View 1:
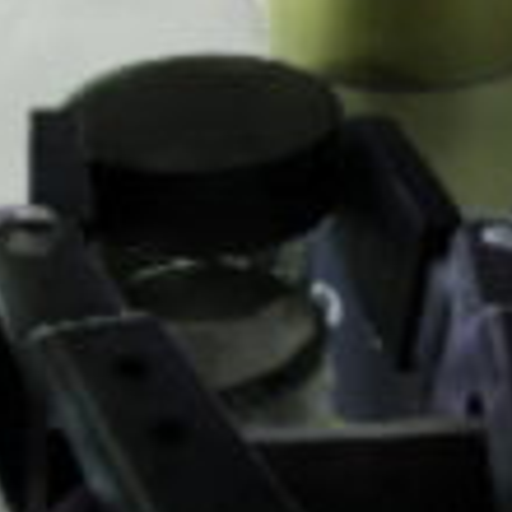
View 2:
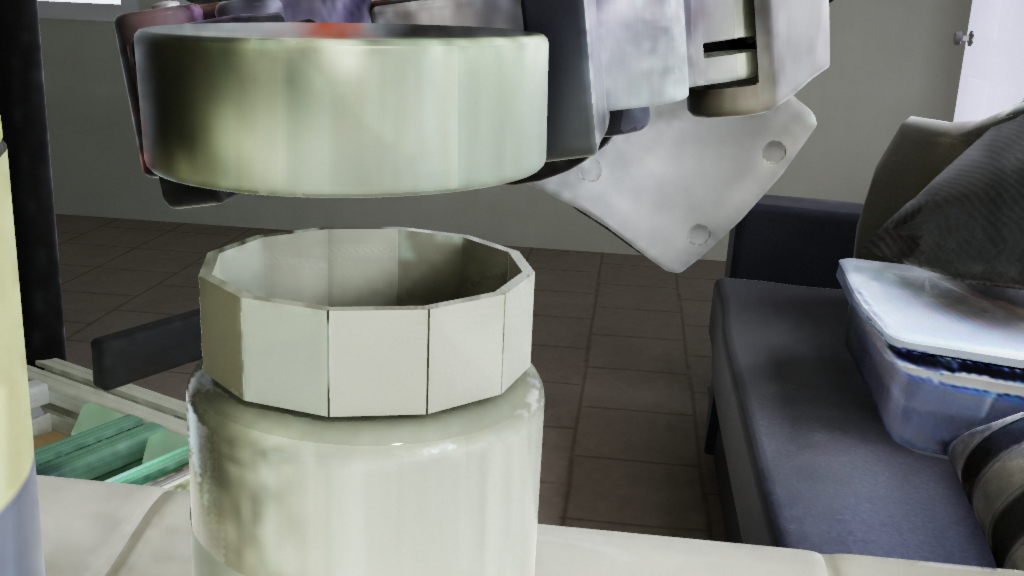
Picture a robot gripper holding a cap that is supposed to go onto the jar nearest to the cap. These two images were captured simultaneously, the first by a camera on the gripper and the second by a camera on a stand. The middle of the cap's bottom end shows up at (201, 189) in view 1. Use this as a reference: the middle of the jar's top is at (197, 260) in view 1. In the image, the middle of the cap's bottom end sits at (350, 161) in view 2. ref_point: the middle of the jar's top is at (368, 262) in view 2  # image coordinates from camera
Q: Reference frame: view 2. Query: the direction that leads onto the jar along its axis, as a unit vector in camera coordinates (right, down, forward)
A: [-0.04, 0.96, 0.28]
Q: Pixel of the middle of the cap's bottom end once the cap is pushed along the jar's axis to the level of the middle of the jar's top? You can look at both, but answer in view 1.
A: (206, 253)
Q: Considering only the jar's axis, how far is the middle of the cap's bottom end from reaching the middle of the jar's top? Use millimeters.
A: 12.0 mm
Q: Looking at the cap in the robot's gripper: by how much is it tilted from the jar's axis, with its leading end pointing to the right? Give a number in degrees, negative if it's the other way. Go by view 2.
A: 1
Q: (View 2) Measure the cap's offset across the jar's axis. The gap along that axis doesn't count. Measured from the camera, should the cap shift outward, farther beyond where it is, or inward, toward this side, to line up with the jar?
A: Outward
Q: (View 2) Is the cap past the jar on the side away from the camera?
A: No
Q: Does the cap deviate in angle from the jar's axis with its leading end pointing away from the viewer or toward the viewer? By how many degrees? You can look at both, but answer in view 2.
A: 0°
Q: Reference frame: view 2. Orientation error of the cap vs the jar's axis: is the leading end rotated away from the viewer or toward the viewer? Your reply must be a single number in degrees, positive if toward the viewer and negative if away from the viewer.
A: 0
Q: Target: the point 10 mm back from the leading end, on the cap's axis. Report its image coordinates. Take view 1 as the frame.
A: (198, 131)
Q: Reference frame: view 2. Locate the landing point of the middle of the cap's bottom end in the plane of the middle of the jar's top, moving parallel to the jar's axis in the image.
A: (350, 264)
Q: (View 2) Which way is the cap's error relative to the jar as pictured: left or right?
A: Left
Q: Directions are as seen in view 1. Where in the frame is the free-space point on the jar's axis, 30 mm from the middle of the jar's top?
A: (183, 90)
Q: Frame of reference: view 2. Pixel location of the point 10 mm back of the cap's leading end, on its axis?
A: (347, 70)
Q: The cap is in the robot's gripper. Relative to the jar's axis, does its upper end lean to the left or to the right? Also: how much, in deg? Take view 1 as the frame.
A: 1° right
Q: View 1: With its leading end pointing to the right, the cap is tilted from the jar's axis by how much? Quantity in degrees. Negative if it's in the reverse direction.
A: -1
